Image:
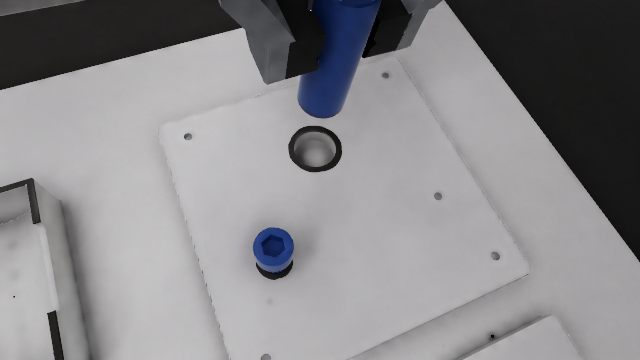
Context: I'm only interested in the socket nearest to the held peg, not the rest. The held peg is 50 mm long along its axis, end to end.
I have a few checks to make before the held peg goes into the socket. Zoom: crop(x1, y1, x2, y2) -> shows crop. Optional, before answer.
crop(220, 0, 450, 230)
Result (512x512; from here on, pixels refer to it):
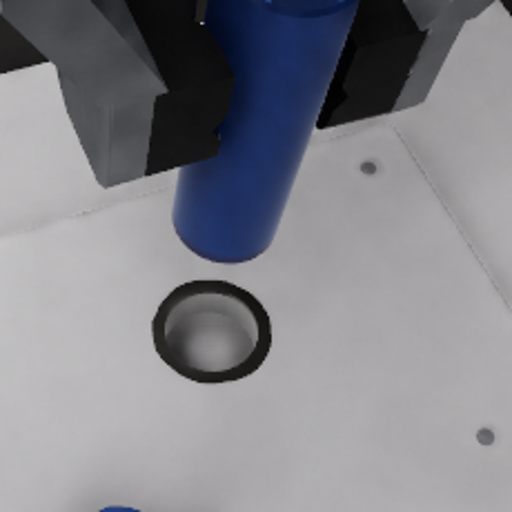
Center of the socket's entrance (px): (211, 330)
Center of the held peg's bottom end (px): (224, 219)
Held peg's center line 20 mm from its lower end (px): (246, 135)
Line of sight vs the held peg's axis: 34 degrees
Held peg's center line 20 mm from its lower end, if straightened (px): (235, 127)
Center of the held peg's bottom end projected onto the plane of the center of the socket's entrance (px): (211, 329)
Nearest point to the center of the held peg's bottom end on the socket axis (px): (224, 220)

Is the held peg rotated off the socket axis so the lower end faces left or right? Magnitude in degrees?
5 degrees left

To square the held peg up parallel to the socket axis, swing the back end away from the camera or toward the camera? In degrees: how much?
3 degrees away

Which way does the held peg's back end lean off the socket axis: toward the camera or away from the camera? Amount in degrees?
3 degrees toward
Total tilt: 6 degrees
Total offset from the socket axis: 0 mm
